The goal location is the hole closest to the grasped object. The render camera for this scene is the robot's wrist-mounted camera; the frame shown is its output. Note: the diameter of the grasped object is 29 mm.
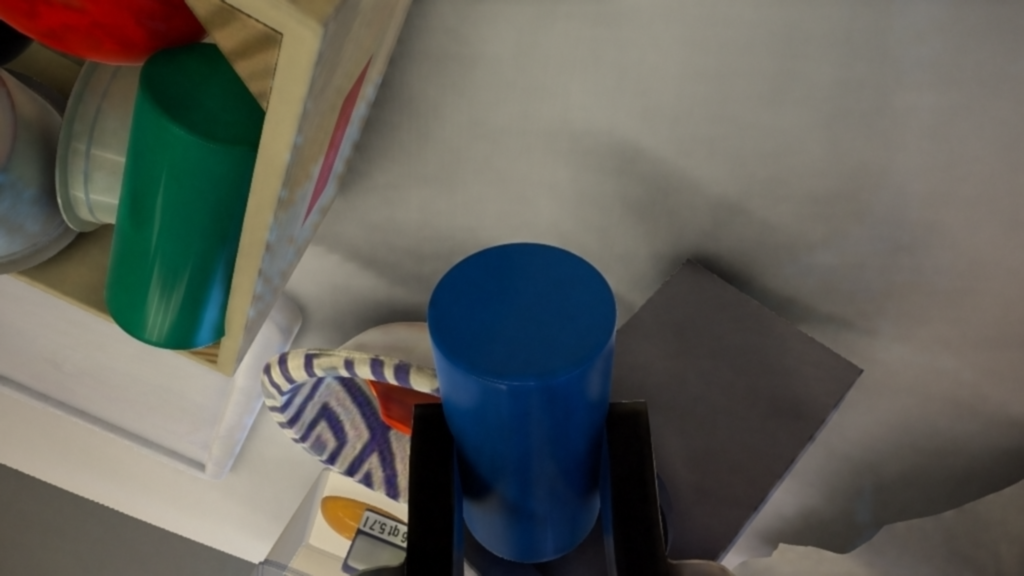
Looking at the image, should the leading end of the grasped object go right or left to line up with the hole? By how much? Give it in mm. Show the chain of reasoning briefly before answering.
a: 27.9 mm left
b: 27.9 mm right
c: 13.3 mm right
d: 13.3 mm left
Leading end at (530, 496), hole at (593, 513)
Gap along the axis ≈ 5.7 mm
Pushed straight in, it lands at (531, 505)
Its miss has a component of 62.2 px left
Scale that way ≈ 4.67 px/mm
Offset = 62.2 / 4.67 = 13.3 mm
Answer: c
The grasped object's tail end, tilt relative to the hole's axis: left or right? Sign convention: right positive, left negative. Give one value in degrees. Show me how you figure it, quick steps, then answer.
Leading end at (530, 496)
50 mm back along its center line: (523, 346)
If it were straight, that would be at (517, 387)
The difference has a component of 4.6 px right
At about 6.29 px/mm, that's 4.6 / 6.29 = 0.7 mm
Its tail end leans asin(0.7 / 50) = 1° that way, so its leading end points left
Answer: 1
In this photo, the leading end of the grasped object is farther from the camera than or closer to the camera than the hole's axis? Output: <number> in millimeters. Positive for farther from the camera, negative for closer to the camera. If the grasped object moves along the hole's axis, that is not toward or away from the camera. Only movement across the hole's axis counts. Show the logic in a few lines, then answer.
Leading end at (530, 496), hole at (593, 513)
Gap along the axis ≈ 5.7 mm
Pushed straight in, it lands at (531, 505)
Its miss has a component of 7.7 px farther from the camera
Scale that way ≈ 4.61 px/mm
Offset = 7.7 / 4.61 = 1.7 mm
Answer: 1.7
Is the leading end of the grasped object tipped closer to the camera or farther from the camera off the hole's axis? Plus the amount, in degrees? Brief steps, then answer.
Leading end at (530, 496)
50 mm back along its center line: (523, 346)
If it were straight, that would be at (517, 387)
The difference has a component of 42.8 px farther from the camera
At about 5.56 px/mm, that's 42.8 / 5.56 = 7.7 mm
Its tail end leans asin(7.7 / 50) = 9° that way, so its leading end points closer to the camera
Answer: 9 degrees closer
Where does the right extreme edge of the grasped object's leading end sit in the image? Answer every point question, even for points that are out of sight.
(600, 497)
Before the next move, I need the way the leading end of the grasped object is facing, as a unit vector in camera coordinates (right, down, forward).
[0.04, 0.69, 0.73]
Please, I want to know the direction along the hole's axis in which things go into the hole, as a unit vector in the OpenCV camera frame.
[0.06, 0.56, 0.82]
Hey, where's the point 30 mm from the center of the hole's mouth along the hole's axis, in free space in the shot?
(598, 460)
